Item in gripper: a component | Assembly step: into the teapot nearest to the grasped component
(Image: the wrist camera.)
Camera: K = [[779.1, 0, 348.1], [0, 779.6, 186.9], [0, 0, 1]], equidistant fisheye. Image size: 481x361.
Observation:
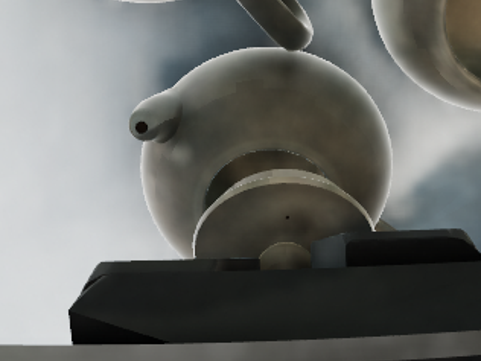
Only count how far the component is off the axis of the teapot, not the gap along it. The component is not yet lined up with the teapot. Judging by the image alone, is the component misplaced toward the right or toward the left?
Toward the right

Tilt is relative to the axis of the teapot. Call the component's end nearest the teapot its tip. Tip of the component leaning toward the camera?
Yes

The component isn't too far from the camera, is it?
No, it isn't.
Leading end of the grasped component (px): (283, 224)
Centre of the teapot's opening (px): (269, 210)
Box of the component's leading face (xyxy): [212, 167, 355, 274]
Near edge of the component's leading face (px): (280, 167)
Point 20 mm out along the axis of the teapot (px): (271, 247)
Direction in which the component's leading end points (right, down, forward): [-0.09, -0.63, 0.77]
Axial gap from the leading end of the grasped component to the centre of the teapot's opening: 33.6 mm
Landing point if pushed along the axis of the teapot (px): (278, 162)
